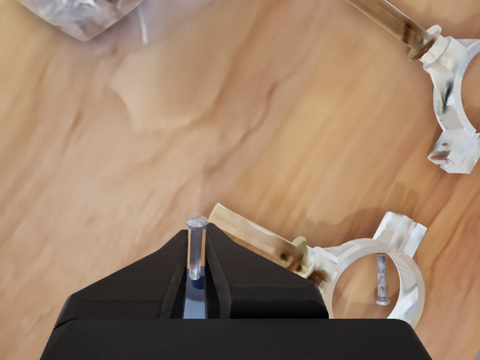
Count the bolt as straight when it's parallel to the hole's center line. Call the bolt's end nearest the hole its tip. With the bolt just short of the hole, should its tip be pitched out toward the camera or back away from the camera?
Out toward the camera

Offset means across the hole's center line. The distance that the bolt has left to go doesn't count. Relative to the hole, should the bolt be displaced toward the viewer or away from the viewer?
Away from the viewer

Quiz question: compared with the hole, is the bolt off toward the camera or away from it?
Toward it

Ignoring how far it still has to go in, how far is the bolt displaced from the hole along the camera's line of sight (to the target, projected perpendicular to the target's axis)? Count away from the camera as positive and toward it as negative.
-5 mm

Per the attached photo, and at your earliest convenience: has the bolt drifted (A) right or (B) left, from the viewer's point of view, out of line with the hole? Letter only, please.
B
